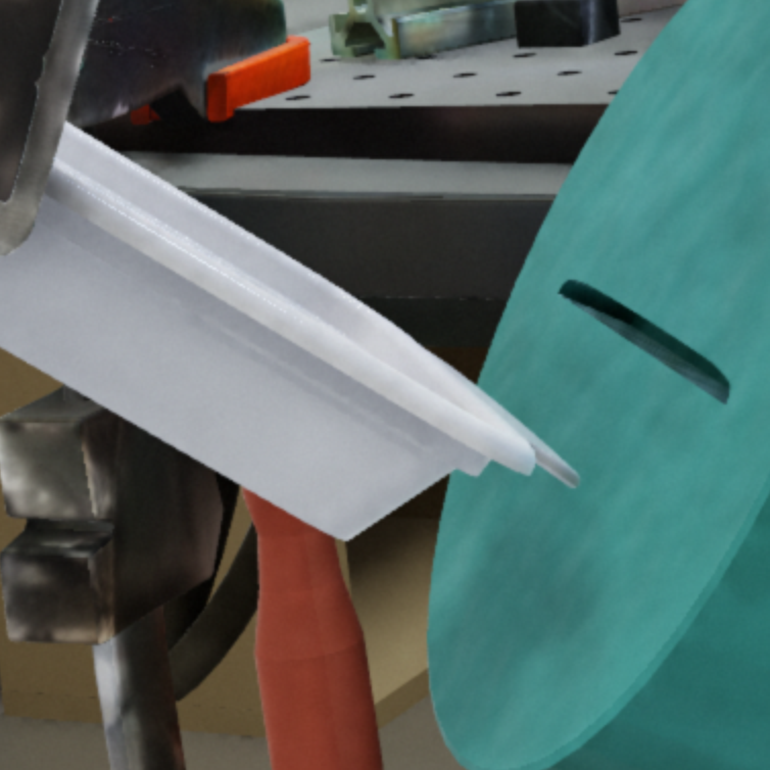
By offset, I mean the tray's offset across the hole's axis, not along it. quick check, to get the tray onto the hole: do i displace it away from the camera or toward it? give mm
toward the camera, 2 mm
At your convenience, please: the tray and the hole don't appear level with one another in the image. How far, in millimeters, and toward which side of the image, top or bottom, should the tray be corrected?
Toward the top, 19 mm
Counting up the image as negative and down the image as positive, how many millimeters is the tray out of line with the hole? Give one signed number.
+19 mm
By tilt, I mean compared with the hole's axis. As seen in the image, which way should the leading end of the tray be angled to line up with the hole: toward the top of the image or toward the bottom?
top
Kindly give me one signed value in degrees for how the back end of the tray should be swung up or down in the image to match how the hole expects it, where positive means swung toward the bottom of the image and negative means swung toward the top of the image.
+8.1°
